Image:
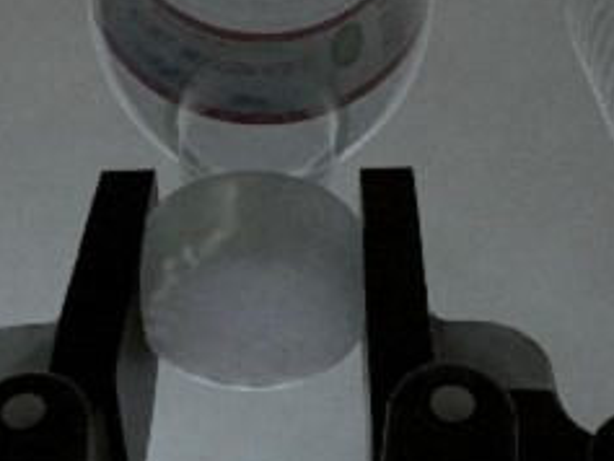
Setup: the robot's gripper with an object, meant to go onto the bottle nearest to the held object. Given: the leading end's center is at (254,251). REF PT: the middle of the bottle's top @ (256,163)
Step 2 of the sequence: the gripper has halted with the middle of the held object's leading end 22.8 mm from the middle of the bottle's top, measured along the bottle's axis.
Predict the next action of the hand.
Swing the object's back end 7° toward the viewer, pivoting on its leading end. Move the object 3 mm away from the viewer. Then push it straight on.

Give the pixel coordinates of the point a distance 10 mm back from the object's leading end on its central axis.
(251,313)

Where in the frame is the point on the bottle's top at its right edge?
(335,166)

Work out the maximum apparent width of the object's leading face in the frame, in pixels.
228 px

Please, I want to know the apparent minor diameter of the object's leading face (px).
158 px

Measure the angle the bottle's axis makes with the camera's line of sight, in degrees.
35°

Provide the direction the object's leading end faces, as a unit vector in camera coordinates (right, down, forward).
[0.00, -0.64, 0.77]

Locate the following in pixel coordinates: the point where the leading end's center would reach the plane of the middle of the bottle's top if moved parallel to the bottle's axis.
(258,148)

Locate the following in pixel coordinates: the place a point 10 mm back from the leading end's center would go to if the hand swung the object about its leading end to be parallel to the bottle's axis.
(252,305)

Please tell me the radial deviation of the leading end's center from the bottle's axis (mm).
3 mm
